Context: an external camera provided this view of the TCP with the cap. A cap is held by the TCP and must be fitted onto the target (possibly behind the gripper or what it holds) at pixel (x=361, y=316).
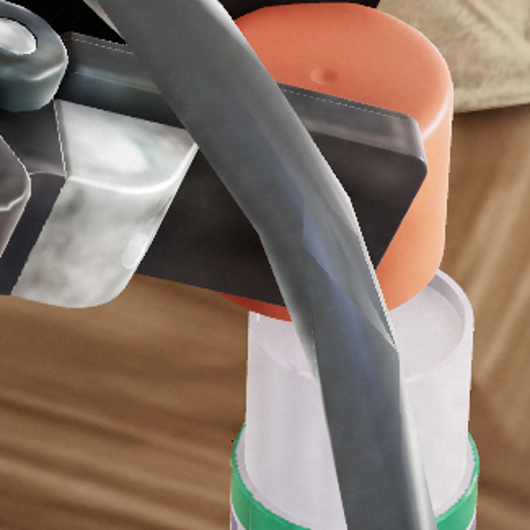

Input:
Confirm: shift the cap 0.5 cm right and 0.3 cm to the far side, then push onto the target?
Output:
No. Tilt the cap's top 3° to the far side, pivoting on its bottom. Then make that move, and guide it straight on.
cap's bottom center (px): (314, 239)
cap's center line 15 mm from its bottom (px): (320, 125)
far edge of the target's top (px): (363, 247)
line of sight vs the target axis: 51°
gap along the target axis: 1.2 cm
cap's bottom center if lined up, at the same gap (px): (365, 223)
